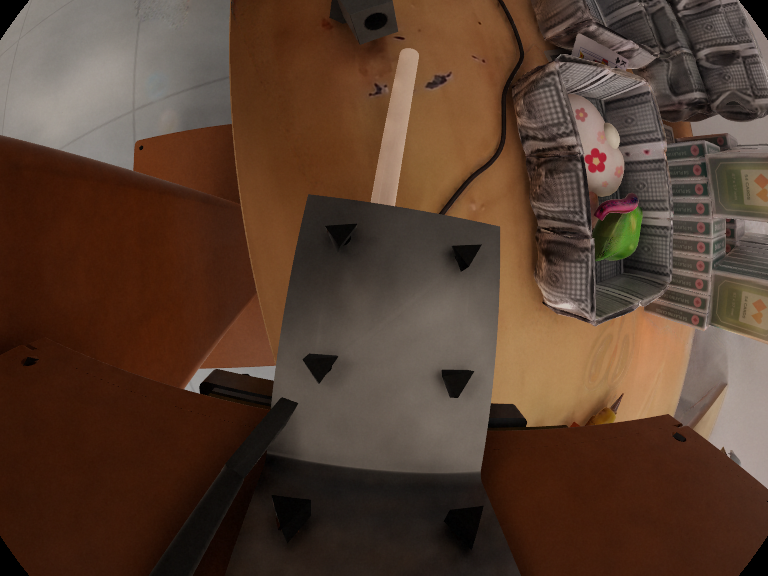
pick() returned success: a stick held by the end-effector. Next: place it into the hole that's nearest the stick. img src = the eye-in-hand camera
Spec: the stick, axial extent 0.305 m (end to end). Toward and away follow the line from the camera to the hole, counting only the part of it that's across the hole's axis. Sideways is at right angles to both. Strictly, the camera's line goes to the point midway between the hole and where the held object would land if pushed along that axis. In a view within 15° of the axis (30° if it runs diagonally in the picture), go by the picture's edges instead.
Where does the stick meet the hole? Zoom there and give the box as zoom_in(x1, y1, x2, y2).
zoom_in(350, 0, 470, 120)
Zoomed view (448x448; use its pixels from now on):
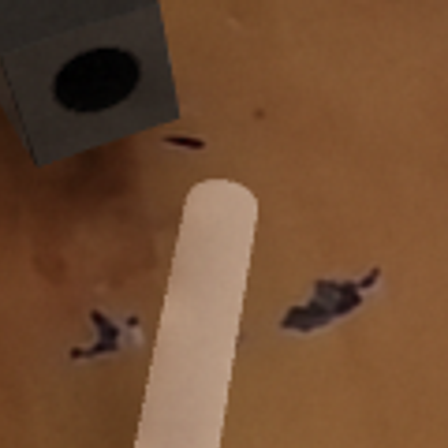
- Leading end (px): (221, 203)
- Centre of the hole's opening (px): (96, 80)
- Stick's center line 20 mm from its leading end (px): (209, 292)
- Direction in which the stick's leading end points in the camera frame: [0.13, -0.99, 0.07]
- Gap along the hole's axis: 33.5 mm
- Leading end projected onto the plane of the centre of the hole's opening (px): (142, 86)
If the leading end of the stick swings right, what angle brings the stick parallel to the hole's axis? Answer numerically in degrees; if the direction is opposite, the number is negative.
-25
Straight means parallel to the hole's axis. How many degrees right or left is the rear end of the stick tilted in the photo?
25° left.
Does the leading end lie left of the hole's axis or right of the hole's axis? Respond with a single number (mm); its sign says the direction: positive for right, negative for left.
5.8
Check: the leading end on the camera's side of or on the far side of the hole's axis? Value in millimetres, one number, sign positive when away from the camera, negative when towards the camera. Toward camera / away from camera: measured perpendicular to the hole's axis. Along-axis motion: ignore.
6.6
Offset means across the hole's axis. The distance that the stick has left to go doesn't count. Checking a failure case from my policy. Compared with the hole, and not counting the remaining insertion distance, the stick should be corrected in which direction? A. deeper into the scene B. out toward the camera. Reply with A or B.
B
